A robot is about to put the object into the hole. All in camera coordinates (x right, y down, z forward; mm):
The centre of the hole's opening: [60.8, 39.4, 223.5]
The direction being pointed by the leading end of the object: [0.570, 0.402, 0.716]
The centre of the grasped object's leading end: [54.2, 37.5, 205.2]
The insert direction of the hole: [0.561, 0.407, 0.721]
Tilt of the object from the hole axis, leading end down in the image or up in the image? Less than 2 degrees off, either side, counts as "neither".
neither
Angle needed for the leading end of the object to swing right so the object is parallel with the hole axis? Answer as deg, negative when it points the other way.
-1
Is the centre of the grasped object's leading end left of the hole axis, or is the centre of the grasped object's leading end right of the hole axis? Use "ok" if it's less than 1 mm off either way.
right
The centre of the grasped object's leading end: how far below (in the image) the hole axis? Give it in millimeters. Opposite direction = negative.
7.3
